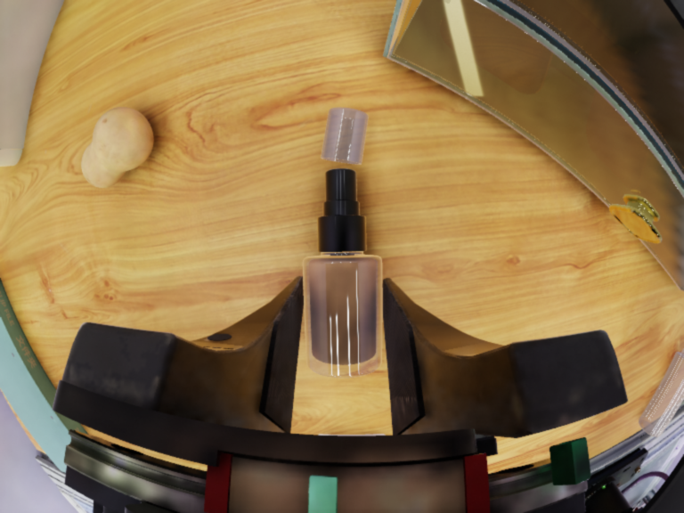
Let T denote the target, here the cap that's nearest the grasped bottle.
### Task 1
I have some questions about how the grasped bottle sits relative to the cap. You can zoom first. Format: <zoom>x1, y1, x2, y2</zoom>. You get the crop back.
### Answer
<zoom>260, 150, 440, 330</zoom>
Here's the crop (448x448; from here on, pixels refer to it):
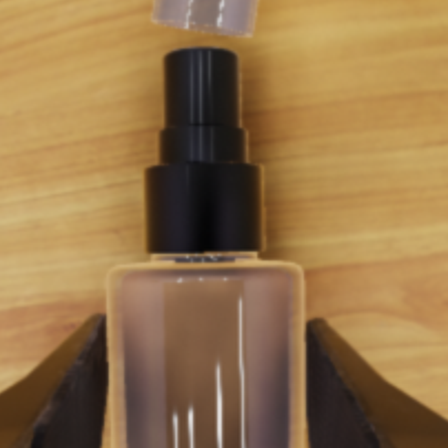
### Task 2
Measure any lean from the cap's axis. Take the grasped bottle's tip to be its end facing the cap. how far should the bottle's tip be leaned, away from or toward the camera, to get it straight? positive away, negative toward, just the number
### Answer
-11.8°
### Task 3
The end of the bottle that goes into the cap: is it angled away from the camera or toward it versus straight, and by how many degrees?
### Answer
Away from the camera, 11.8°
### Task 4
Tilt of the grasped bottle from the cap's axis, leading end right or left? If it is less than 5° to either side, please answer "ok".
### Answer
Left
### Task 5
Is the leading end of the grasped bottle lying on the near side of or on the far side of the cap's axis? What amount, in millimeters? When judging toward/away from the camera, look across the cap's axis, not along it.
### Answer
Can't tell exactly from this view: somewhere between 8.0 mm to the near side and 15.0 mm to the far side. I'd look again from closer, or from another side.
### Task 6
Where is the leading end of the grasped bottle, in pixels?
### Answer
(200, 55)
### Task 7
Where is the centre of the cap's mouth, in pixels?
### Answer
(201, 28)
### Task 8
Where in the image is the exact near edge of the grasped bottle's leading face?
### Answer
(201, 45)
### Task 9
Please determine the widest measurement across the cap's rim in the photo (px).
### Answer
94
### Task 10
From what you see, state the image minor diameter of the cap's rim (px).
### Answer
7
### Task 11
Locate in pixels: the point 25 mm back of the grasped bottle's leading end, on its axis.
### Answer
(203, 185)
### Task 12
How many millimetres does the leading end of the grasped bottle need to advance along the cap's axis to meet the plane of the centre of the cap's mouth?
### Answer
5.1 mm
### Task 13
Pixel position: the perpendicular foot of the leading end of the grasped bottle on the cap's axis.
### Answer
(197, 54)
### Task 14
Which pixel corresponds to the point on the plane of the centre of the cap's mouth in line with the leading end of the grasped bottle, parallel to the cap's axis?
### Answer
(204, 29)
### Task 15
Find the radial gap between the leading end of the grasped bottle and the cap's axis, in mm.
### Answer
0.8
